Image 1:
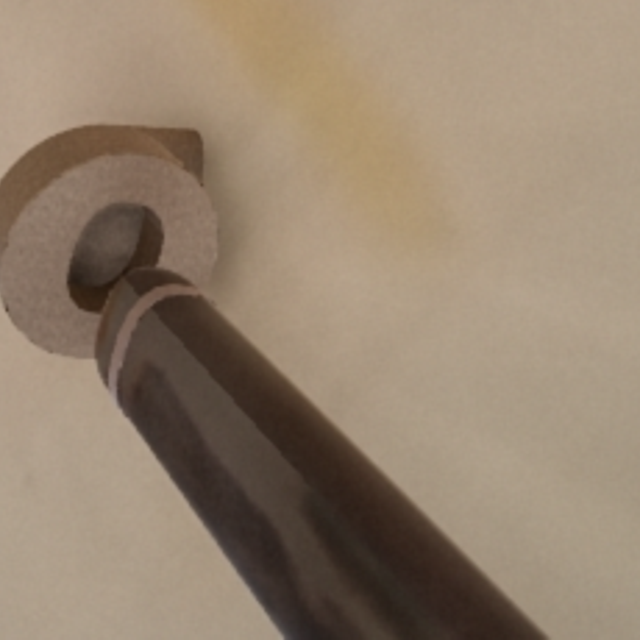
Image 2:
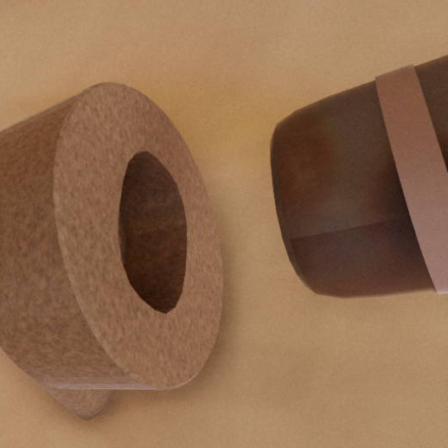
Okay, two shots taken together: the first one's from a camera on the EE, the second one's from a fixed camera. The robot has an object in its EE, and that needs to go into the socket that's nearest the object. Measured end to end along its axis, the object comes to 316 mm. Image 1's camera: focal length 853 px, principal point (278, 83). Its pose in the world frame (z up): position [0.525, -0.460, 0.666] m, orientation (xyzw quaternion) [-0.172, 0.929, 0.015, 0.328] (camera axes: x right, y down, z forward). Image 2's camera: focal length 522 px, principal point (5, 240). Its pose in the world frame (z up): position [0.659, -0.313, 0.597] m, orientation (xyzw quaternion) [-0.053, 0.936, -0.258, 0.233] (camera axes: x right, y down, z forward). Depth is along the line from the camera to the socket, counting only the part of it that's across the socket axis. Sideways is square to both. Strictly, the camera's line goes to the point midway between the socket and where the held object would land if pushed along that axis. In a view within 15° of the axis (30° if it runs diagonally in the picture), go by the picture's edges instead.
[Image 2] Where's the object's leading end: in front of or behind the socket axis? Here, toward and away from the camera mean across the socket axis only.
In front
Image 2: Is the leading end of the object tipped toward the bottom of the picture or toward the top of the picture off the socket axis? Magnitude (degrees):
1.7° down
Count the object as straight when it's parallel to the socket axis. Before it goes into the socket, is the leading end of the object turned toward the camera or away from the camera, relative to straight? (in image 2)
toward
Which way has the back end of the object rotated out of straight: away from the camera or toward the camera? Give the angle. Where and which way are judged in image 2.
Away from the camera, 3.5°
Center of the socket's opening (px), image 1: (116, 259)
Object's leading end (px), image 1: (136, 319)
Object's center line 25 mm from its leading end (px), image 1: (181, 371)
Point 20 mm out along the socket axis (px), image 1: (142, 295)
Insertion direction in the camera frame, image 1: [-0.48, -0.28, 0.83]
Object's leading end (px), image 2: (292, 208)
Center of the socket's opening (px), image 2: (155, 229)
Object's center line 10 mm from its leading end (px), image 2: (366, 190)
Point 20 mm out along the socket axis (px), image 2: (259, 205)
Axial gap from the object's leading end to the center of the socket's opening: 25.9 mm
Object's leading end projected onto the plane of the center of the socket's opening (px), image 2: (147, 239)
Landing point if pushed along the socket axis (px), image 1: (103, 270)
